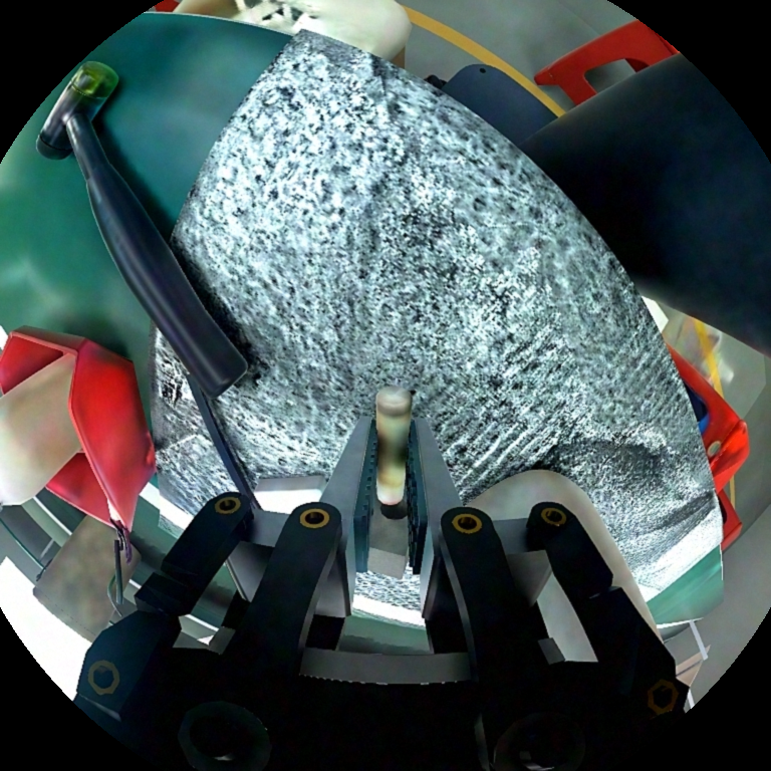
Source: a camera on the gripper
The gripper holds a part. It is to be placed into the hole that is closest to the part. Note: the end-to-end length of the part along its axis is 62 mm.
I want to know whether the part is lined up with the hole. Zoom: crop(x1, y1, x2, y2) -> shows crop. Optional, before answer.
crop(330, 400, 460, 530)
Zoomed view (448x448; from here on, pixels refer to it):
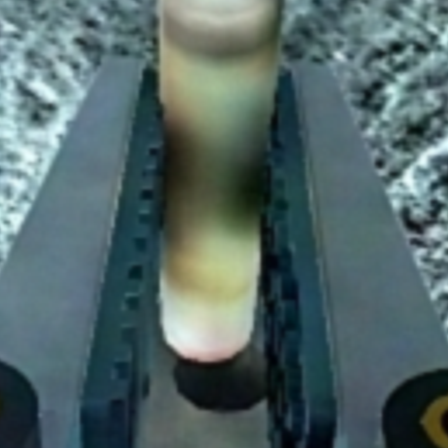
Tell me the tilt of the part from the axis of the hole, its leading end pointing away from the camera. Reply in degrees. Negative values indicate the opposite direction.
+8
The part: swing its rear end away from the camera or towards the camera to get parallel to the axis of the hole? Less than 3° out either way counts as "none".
away
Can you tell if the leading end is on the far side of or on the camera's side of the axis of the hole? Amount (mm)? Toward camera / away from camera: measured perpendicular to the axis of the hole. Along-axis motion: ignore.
7 mm to the far side
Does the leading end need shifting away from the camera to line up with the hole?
no
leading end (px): [207, 329]
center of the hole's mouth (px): [224, 374]
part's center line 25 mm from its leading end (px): [212, 217]
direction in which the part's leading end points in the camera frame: [-0.01, 0.81, 0.58]
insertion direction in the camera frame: [-0.02, 0.89, 0.45]
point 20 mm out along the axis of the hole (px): [230, 273]
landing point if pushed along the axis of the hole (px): [206, 338]
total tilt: 8°
